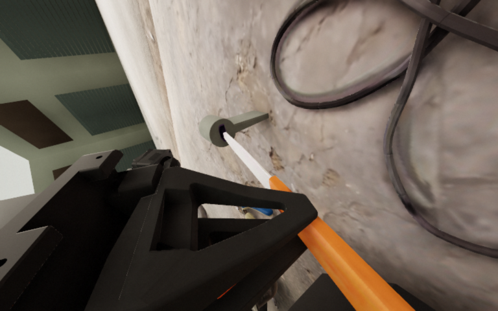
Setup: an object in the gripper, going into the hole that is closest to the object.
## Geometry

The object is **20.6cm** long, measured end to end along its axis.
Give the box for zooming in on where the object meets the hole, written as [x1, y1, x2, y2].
[180, 100, 280, 200]
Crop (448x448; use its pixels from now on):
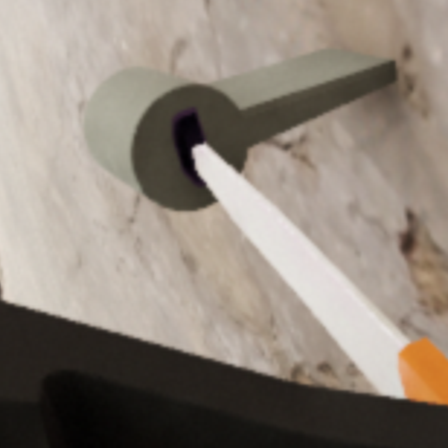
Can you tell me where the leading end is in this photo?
[196, 158]
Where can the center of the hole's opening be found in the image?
[192, 149]
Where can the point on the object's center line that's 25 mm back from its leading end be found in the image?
[231, 196]
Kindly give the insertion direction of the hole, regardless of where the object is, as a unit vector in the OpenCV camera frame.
[-0.56, -0.31, 0.77]
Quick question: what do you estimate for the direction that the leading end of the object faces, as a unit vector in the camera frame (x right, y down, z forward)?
[-0.43, -0.45, 0.78]
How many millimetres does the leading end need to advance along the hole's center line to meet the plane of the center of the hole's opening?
13 mm
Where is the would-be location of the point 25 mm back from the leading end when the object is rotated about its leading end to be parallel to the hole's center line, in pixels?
[244, 181]
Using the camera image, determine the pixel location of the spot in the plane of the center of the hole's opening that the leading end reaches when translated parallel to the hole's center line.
[176, 148]
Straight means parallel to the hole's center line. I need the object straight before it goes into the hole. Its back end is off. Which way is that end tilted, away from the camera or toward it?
Toward the camera.
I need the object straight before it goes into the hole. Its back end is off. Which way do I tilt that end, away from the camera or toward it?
Away from the camera.
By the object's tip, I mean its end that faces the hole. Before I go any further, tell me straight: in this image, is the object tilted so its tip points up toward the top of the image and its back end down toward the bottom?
Yes
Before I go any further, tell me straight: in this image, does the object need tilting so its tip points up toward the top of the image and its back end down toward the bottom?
No
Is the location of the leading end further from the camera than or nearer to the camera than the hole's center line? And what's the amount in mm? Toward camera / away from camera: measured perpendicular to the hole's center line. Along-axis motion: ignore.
Nearer, 5 mm
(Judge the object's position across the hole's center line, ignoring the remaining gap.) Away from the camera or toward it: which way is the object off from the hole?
toward
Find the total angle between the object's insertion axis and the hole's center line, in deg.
11 degrees
